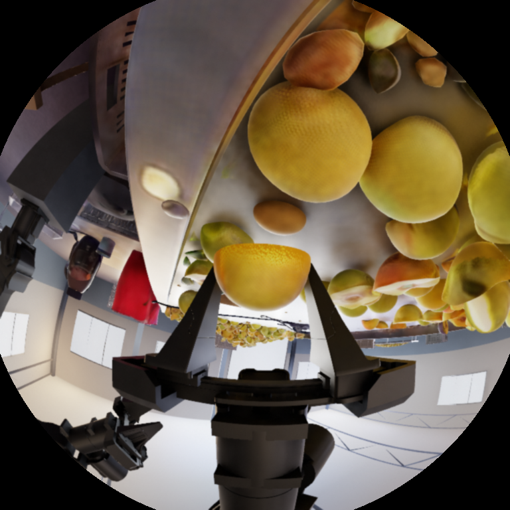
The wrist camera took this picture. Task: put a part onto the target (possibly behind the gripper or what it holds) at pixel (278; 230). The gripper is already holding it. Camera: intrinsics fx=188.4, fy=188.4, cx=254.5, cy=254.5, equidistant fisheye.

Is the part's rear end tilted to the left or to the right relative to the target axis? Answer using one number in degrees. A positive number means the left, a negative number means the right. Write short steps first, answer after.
Leading end at (262, 262)
30 mm back along its center line: (261, 306)
If it were straight, that would be at (255, 306)
The difference has a component of 5.9 px to the right
At about 1.61 px/mm, that's 5.9 / 1.61 = 3.7 mm
Its rear end leans asin(3.7 / 30) = 7° that way, so its leading end points to the left
Answer: -7
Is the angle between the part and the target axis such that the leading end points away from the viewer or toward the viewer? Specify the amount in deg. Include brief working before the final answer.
If it were straight, the part would be seen about 67° from end-on
It's seen about 68° from end-on
Its rear end leans 68 - 67 = 1° away from the viewer, so its leading end points toward the viewer
Answer: toward, 1°
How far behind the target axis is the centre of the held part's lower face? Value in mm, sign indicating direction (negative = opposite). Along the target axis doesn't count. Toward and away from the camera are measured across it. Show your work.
Leading end at (262, 262), target at (278, 230)
Gap along the axis ≈ 20.5 mm
Pushed straight on, it lands at (266, 236)
Its miss has a component of 7.4 px away from the viewer
Scale that way ≈ 0.76 px/mm
Offset = 7.4 / 0.76 = 9.7 mm
Answer: 9.7
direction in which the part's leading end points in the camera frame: [0.04, -0.91, 0.41]
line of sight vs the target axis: 57°
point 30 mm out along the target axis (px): (273, 272)
